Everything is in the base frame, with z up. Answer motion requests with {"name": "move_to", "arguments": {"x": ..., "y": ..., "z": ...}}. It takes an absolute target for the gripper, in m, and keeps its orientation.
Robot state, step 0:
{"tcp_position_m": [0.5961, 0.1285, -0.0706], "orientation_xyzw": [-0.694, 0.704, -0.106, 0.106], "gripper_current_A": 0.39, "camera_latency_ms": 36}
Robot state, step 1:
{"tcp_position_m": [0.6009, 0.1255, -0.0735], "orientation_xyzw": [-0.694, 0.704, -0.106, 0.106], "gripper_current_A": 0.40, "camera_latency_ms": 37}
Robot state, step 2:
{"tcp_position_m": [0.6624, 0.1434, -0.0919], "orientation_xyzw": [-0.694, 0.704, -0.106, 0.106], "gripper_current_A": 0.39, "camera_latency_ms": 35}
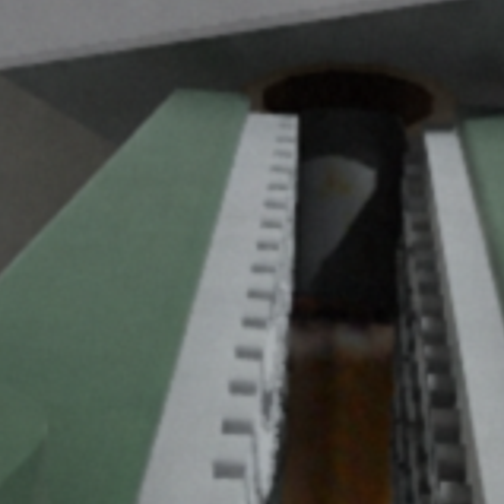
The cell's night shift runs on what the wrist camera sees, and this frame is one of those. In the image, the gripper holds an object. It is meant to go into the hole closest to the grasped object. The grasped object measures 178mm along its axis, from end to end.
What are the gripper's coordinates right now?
[0.6624, 0.1434, -0.0919]
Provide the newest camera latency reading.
35 ms
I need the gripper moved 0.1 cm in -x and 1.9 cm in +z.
{"name": "move_to", "arguments": {"x": 0.6614, "y": 0.1434, "z": -0.0729}}
